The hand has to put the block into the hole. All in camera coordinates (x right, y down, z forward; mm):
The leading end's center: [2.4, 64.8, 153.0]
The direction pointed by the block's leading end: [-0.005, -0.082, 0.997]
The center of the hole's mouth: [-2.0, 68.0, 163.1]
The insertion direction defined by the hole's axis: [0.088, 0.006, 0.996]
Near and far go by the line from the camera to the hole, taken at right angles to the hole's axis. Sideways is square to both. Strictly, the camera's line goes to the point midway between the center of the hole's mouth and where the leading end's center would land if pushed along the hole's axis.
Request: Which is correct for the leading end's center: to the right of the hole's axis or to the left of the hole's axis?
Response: right
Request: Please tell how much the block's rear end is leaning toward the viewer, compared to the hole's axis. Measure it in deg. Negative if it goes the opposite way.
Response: -4
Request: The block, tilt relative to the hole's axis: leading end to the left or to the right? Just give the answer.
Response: left
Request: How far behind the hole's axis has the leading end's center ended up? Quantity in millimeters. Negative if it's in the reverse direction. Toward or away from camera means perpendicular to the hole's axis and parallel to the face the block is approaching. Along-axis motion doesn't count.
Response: -4.1
